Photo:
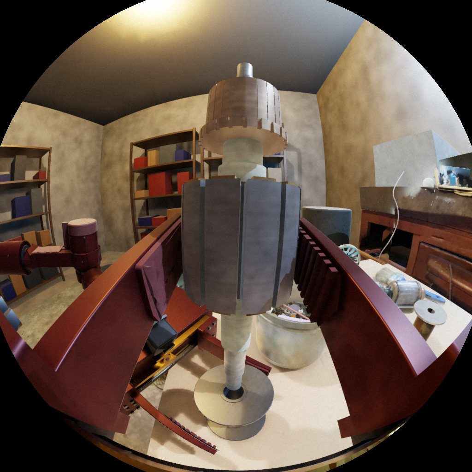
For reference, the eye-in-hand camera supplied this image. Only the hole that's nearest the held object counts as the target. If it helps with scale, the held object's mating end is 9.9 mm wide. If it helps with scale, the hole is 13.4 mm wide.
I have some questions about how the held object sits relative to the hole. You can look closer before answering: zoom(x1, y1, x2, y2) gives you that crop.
zoom(180, 340, 280, 440)
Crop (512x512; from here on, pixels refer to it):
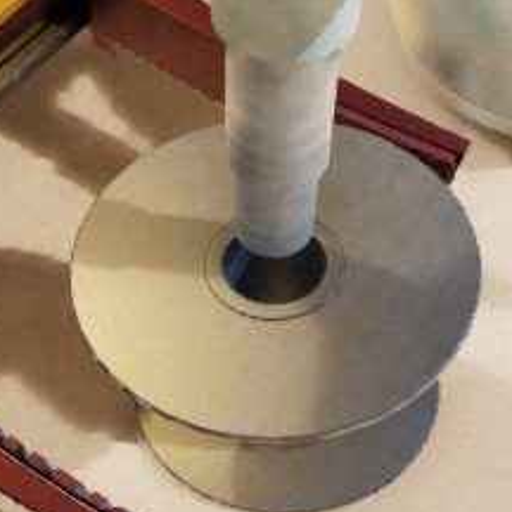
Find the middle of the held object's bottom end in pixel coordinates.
(273, 231)
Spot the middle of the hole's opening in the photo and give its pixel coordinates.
(274, 262)
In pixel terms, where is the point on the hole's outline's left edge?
(222, 265)
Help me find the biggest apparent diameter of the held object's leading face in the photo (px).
77 px
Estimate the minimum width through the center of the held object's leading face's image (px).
57 px
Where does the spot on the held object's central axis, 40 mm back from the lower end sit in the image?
(283, 43)
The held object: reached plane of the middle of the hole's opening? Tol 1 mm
no
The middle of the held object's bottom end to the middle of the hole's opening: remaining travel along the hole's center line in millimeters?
6.2 mm
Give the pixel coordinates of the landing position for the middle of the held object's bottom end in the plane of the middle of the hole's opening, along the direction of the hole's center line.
(275, 250)
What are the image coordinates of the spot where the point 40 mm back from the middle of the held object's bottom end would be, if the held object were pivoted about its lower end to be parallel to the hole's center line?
(259, 58)
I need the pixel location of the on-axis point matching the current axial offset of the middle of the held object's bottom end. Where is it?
(272, 243)
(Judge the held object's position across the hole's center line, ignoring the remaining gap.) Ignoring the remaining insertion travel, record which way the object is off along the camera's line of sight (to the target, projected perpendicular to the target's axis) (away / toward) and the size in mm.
Away, 2.0 mm
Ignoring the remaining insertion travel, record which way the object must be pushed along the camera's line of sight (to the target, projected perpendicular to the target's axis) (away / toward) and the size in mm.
Toward, 2.0 mm
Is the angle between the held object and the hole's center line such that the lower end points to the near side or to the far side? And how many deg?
near side, 3 deg
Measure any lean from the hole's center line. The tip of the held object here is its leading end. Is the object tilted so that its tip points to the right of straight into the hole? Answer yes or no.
no
